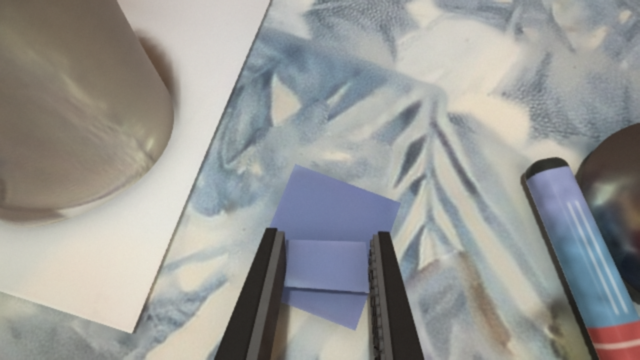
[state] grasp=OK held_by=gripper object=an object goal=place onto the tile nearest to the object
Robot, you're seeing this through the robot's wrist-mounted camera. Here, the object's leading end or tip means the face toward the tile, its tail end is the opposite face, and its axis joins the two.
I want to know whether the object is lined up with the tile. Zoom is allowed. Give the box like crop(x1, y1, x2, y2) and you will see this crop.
crop(120, 20, 460, 360)
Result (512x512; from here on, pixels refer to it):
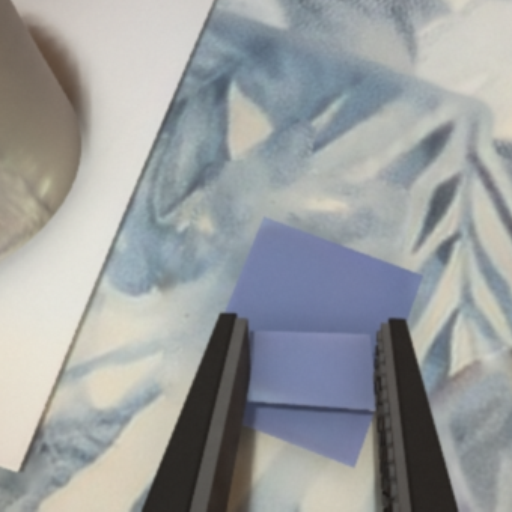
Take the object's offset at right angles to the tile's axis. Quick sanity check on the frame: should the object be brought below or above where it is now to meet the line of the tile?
Above
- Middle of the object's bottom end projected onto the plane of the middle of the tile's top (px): (313, 375)
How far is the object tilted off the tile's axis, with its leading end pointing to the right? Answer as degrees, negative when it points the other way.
0
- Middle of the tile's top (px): (309, 333)
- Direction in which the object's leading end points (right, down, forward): [0.04, 0.33, 0.94]
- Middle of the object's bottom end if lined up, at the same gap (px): (308, 327)
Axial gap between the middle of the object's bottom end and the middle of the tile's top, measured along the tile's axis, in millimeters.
Unclear from nearly end-on: about 1 to 20 mm. A look from the side would settle it.
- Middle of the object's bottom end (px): (312, 370)
